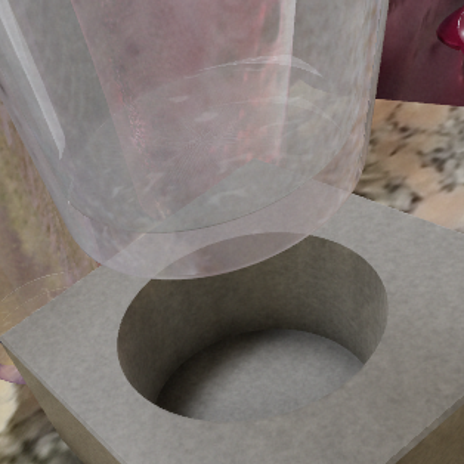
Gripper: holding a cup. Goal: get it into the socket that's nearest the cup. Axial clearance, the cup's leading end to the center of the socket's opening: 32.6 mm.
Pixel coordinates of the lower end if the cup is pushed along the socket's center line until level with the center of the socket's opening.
[233, 315]
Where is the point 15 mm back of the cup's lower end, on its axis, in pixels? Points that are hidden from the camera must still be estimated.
[194, 98]
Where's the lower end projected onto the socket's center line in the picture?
[221, 182]
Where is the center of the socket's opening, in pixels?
[243, 316]
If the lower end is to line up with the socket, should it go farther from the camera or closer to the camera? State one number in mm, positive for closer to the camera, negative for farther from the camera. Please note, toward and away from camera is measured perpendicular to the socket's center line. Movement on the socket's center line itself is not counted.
+1.1
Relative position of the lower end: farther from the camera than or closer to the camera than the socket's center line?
Farther
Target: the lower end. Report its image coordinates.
[208, 182]
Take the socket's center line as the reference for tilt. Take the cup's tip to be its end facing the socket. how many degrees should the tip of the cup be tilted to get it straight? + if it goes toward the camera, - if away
+3°
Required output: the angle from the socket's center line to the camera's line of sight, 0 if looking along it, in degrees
49
